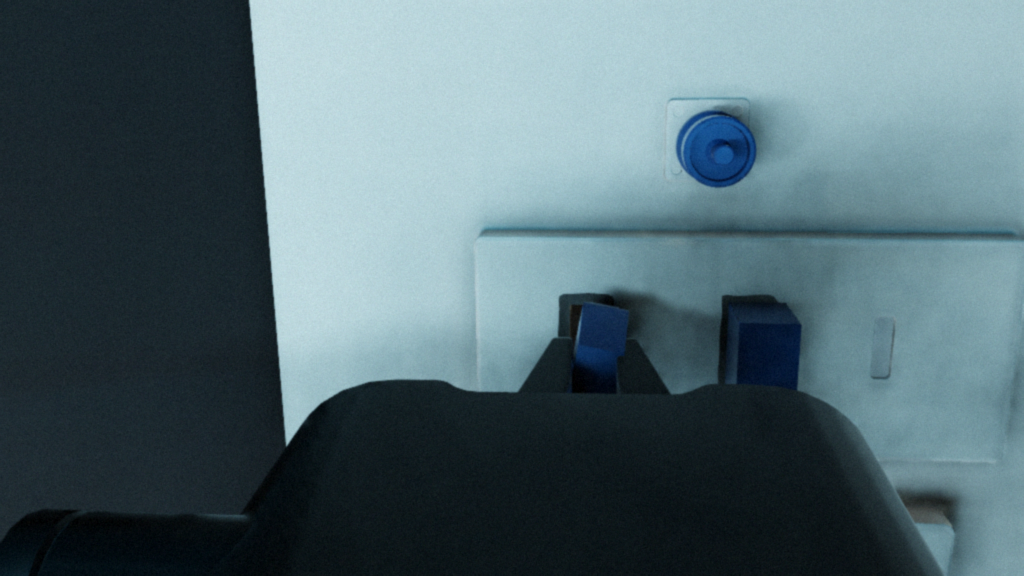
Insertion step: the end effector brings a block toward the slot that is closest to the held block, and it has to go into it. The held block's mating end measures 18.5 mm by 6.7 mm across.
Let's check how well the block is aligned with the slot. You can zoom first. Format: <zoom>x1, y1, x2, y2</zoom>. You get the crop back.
<zoom>510, 250, 680, 420</zoom>
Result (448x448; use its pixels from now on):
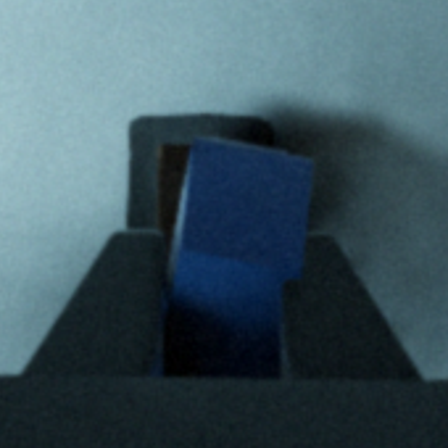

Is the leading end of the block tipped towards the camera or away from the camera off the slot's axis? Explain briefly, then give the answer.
If it were straight, the block would be seen about 18° from end-on
It's seen about 13° from end-on
Its tail end leans 18 - 13 = 5° towards the camera, so its leading end points away from the camera
Answer: Away

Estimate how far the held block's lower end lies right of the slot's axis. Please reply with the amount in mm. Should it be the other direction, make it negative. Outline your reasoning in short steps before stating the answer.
Leading end at (227, 248), slot at (199, 253)
Gap along the axis ≈ 1.4 mm
Pushed straight in, it lands at (227, 243)
Its miss has a component of 27.4 px right
Scale that way ≈ 11.8 px/mm
Offset = 27.4 / 11.8 = 2.3 mm
Answer: 2.3

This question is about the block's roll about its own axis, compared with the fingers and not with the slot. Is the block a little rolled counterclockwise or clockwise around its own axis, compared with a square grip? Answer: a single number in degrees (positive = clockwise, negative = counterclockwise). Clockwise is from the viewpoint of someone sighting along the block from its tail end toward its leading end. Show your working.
Across its leading end, its midline runs from (188, 241) to (266, 256)
Square in the fingers, that would run from (187, 248) to (267, 249)
So it's rolled about 11° clockwise
Answer: 11

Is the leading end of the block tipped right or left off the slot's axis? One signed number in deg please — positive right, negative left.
-1

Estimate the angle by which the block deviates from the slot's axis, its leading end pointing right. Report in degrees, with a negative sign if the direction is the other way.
-1

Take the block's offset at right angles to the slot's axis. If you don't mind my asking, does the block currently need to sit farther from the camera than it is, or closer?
farther

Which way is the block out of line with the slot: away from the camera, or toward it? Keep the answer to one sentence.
It is out of line toward the camera.

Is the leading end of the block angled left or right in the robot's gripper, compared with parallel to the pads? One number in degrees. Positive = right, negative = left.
0

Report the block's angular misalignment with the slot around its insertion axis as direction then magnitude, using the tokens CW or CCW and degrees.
CW 11

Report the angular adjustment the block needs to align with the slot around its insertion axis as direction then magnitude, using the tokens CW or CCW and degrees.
CCW 11
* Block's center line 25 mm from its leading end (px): (227, 322)
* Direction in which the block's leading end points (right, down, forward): [0.09, -0.15, 0.98]
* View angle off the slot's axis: 18°
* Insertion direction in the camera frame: [0.11, -0.25, 0.96]
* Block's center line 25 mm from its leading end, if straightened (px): (221, 353)
